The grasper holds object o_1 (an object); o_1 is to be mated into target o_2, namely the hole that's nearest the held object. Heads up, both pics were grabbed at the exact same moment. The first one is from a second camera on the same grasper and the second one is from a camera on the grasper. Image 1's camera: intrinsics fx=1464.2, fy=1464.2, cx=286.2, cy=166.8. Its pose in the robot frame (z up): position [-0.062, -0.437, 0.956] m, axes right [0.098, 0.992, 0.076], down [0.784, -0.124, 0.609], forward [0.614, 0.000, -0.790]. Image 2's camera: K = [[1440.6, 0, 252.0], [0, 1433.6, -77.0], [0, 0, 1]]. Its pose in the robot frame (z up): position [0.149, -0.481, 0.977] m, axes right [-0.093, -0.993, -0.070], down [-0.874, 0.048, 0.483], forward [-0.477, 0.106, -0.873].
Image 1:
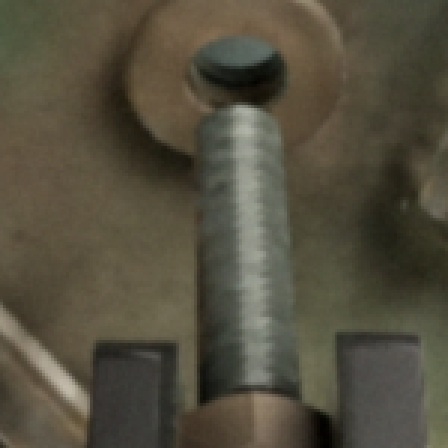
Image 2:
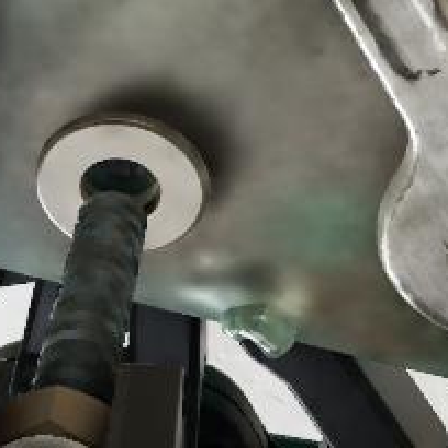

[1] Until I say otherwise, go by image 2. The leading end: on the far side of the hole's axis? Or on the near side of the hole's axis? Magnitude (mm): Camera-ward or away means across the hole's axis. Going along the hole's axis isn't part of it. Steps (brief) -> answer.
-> Image 2: leading end at [113, 216], hole at [120, 190]
Image 1: leading end at [237, 133], hole at [236, 78]
Let g be the gap along the axis, d the offset away from image 2's camera, and s the offset to the right in image 2
s ≈ -0.1 mm
In image 2 it looks 3.5 mm out along the axis: 0.65 g + 0.76 d = 3.5
In image 1 it looks 5.7 mm out along the axis: 0.56 g - 0.8 d - 0.22 s = 5.7
Solving: g = 7.5 mm, d = -1.8 mm
Answer: near side, 1.8 mm

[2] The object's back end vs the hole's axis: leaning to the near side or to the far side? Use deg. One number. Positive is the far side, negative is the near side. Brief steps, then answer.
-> If it were straight, the object would be seen about 42° from end-on
It's seen about 36° from end-on
Its back end leans 42 - 36 = 6° to the near side, so its leading end points to the far side
Answer: -6
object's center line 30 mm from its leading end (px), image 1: [247, 355]
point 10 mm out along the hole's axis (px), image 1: [241, 133]
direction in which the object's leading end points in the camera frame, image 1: [-0.05, -0.68, 0.73]
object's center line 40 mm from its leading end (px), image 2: [61, 441]
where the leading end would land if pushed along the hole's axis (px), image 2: [122, 180]
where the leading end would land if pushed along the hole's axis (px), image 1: [234, 92]
